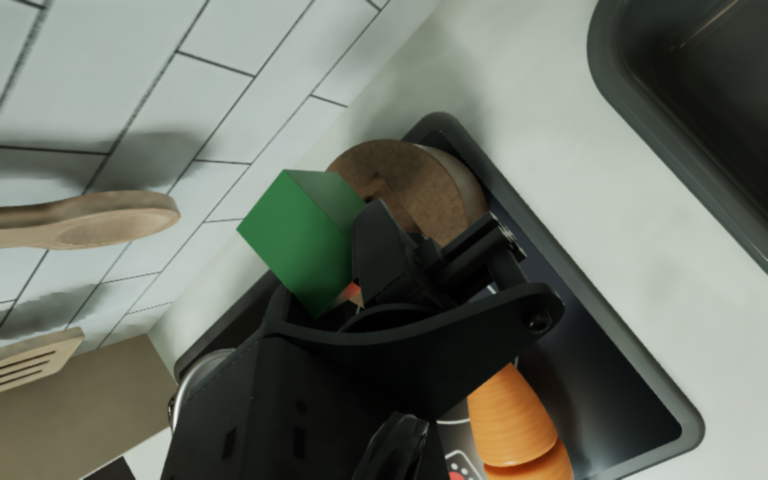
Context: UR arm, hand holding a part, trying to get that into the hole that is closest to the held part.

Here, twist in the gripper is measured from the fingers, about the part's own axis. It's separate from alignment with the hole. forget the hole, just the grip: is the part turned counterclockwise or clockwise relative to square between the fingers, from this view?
counterclockwise
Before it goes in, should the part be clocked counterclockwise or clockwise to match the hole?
clockwise
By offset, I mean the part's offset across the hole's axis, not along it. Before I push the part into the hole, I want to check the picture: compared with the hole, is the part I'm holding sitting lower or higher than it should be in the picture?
higher
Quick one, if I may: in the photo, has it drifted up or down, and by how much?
Up, 1.2 mm
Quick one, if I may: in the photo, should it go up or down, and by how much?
Down, 1.2 mm
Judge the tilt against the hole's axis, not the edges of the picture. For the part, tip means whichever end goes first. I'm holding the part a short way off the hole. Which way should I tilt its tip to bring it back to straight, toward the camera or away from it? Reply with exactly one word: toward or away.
toward
